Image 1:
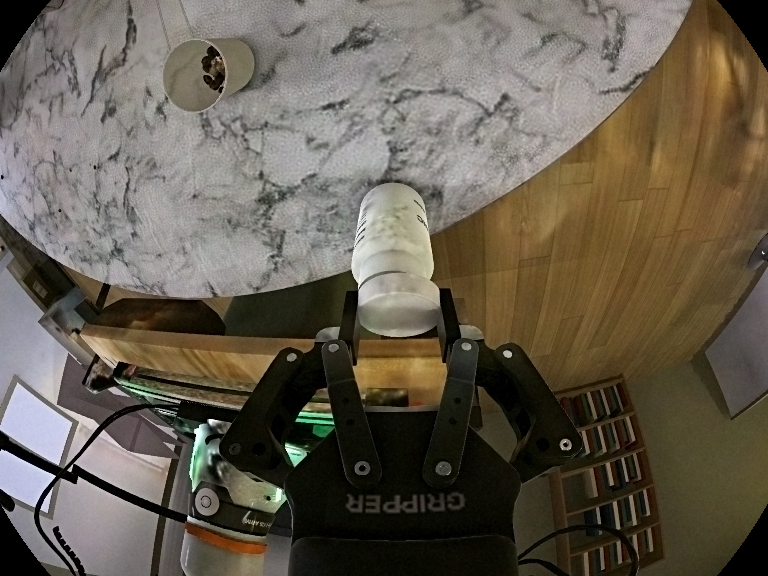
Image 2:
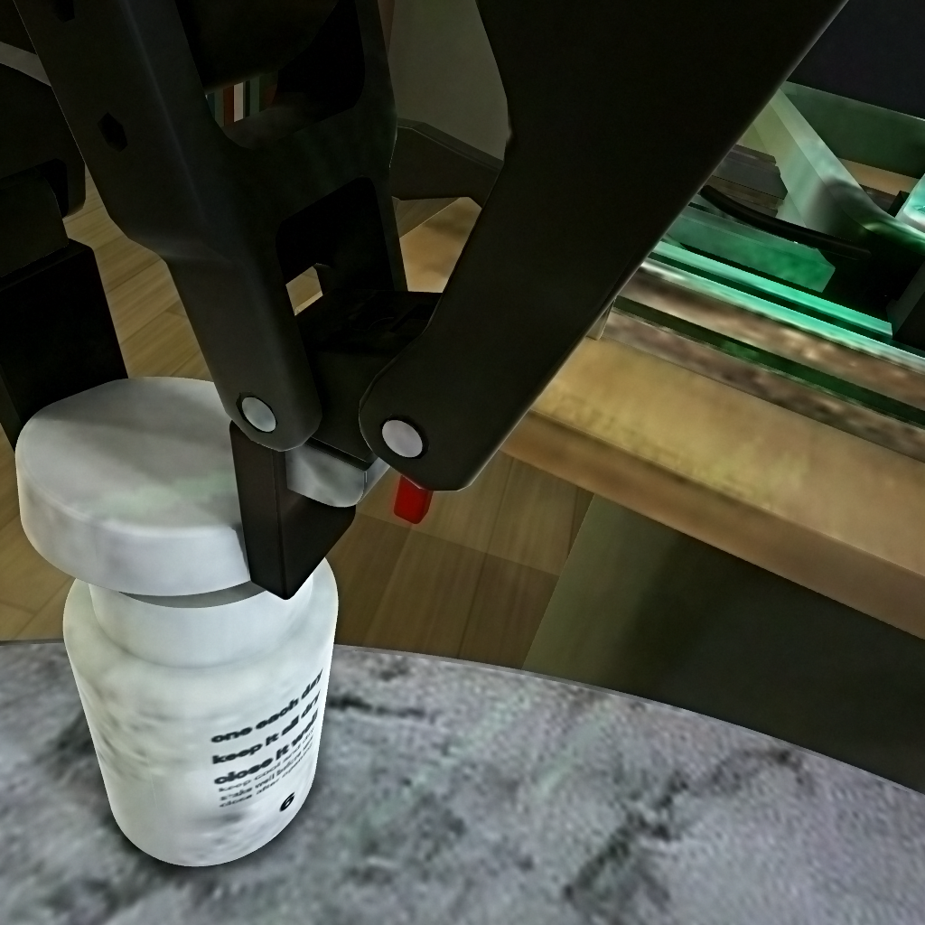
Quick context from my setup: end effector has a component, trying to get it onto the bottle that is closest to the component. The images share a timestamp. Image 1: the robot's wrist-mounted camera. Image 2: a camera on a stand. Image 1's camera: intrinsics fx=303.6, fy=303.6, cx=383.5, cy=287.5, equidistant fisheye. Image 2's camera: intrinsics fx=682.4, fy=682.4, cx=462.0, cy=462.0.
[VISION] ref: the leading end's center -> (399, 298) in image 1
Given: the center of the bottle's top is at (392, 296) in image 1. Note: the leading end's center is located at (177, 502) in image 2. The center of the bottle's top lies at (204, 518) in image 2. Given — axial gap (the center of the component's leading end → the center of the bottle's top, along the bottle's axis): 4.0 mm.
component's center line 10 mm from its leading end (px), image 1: (399, 313)
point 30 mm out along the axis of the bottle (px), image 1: (392, 339)
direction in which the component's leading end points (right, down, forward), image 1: [0.02, -0.81, 0.59]
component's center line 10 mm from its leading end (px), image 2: (179, 456)
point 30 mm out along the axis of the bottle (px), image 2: (197, 382)
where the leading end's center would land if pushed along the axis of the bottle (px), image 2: (178, 518)
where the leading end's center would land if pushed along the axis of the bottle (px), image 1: (398, 293)
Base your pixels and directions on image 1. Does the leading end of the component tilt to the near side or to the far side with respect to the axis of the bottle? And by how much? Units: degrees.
near side, 8 deg
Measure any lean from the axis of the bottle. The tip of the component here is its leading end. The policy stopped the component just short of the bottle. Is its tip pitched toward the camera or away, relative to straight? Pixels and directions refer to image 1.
Its tip is pitched toward the camera.
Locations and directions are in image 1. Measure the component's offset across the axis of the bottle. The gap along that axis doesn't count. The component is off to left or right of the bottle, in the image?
Right
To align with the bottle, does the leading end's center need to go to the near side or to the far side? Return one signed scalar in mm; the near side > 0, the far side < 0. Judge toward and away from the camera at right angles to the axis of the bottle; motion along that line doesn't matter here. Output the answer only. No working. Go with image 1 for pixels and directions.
-2.5
